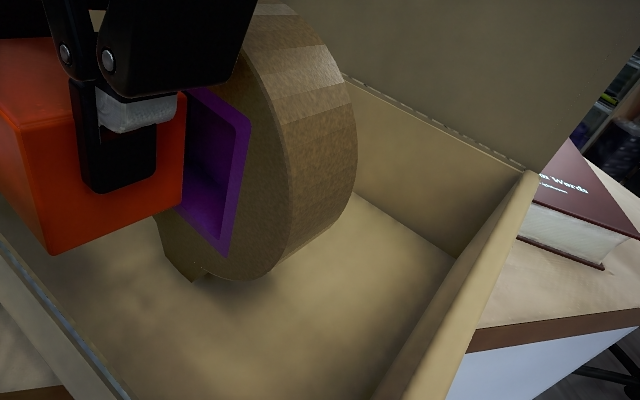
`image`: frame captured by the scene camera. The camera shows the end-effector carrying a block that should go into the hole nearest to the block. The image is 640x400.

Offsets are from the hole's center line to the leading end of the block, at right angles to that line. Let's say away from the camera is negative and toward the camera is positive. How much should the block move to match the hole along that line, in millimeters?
+15.4 mm
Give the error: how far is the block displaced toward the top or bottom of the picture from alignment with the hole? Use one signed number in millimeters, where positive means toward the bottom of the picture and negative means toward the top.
-15.7 mm
